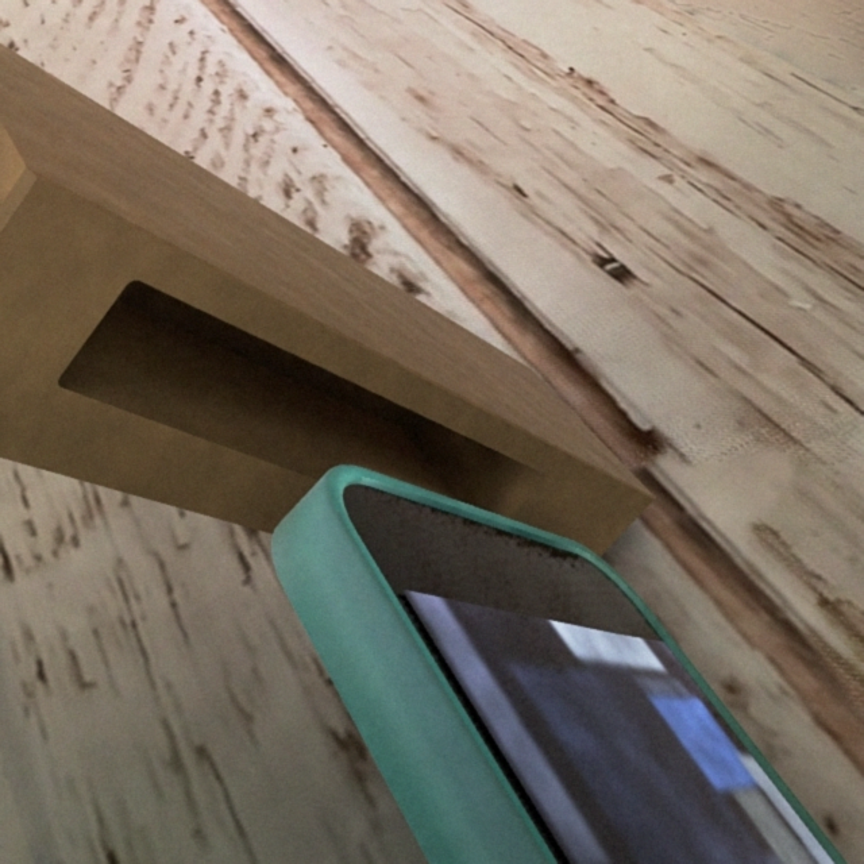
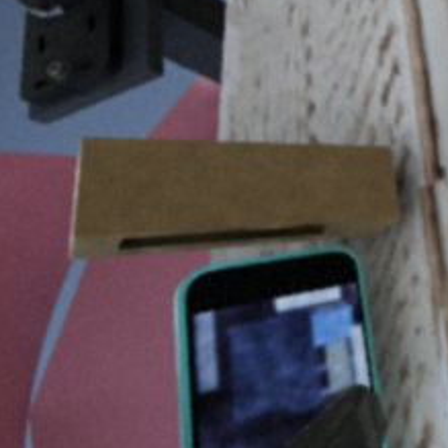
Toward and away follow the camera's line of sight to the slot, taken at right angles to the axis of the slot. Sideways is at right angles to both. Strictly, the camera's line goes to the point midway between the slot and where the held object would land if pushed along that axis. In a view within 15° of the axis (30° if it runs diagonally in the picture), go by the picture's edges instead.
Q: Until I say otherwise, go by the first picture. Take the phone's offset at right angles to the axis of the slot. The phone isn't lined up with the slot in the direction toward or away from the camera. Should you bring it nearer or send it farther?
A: Nearer

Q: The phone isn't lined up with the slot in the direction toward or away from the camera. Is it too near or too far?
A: Too far

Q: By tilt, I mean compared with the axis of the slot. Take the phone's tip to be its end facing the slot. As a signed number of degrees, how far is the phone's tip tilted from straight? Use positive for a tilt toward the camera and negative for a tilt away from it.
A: +5°

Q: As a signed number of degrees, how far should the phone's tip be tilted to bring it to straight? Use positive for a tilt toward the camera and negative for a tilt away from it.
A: -5°

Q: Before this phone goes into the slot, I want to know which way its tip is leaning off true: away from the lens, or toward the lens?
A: Toward the lens

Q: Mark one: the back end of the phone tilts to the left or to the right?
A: left

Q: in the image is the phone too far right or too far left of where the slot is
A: too far right

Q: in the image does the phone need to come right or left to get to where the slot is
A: left

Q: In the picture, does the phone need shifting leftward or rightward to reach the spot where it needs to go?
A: It needs shifting leftward.
